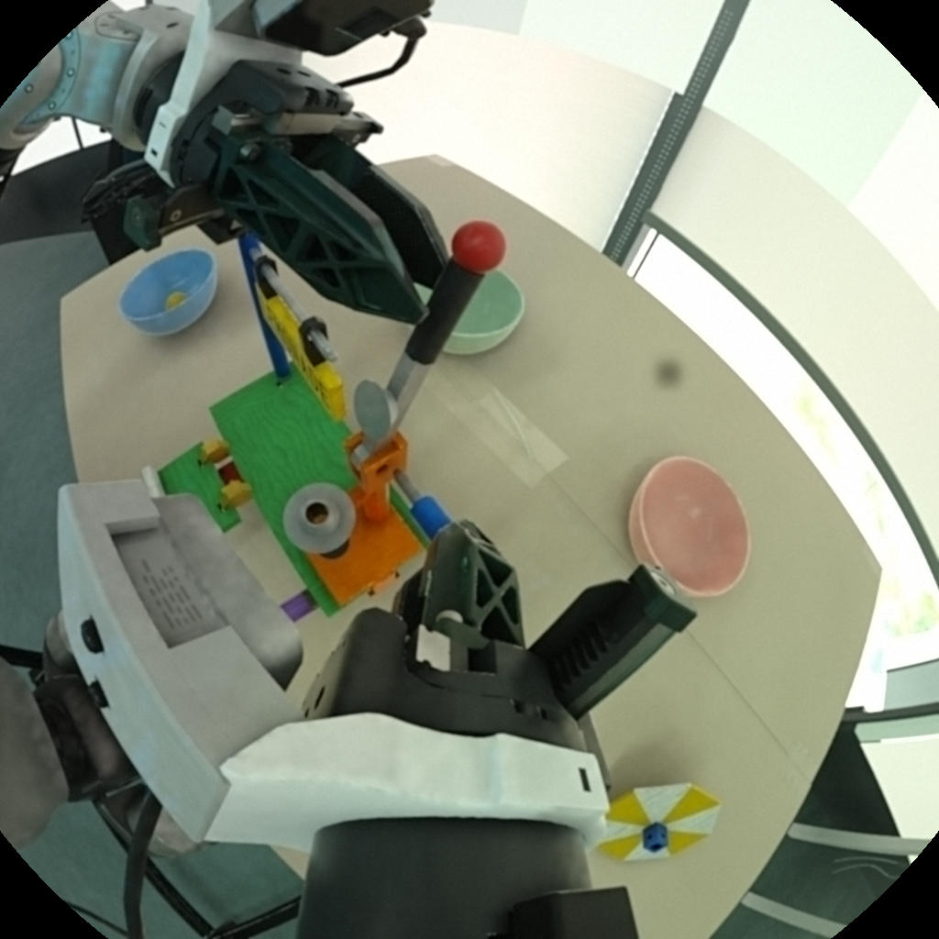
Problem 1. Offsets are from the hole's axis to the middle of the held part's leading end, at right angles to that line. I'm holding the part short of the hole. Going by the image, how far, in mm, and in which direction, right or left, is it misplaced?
4.5 mm, right
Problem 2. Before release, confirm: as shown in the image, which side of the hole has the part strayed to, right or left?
Right
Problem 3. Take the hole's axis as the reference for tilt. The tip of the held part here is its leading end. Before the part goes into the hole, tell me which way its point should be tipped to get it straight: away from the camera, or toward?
Toward
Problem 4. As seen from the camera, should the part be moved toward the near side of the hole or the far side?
near
